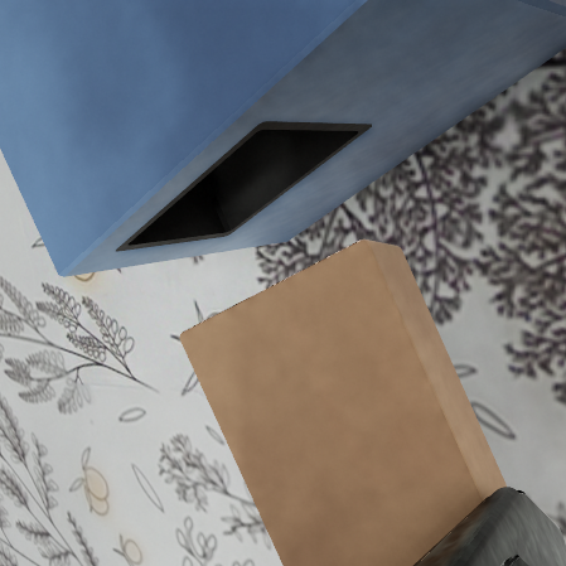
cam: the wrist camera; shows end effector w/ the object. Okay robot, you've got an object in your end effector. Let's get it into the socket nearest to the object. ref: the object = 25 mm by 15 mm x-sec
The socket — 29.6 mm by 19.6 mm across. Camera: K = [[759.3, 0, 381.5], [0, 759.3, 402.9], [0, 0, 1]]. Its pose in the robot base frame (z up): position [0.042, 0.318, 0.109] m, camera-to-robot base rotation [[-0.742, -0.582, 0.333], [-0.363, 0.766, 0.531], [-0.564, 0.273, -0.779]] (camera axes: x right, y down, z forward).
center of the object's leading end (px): (292, 287)

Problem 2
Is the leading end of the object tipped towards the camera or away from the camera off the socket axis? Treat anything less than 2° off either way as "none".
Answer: none

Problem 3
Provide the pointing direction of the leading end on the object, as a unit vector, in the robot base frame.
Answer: [0.82, -0.57, 0.01]
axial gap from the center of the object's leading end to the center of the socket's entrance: 16.8 mm
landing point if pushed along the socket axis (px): (232, 157)

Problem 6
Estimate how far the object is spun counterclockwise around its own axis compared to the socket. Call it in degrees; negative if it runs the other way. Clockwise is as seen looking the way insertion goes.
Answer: -21
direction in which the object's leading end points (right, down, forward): [-0.41, -0.91, -0.03]

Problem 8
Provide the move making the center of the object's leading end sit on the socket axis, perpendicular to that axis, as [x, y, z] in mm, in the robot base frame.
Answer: [4.9, 7.2, -8.9]
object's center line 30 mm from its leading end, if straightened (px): (396, 516)

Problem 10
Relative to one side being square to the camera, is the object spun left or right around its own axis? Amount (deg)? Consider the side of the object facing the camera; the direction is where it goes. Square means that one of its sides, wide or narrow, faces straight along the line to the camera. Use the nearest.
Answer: left, 20°
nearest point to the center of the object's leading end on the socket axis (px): (293, 303)

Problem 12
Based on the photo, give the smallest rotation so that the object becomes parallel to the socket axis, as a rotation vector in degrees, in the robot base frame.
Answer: [0, 0, 1]
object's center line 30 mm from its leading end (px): (395, 516)

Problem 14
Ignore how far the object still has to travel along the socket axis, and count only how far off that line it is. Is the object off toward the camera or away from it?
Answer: toward

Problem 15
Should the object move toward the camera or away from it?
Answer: away
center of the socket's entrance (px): (241, 189)
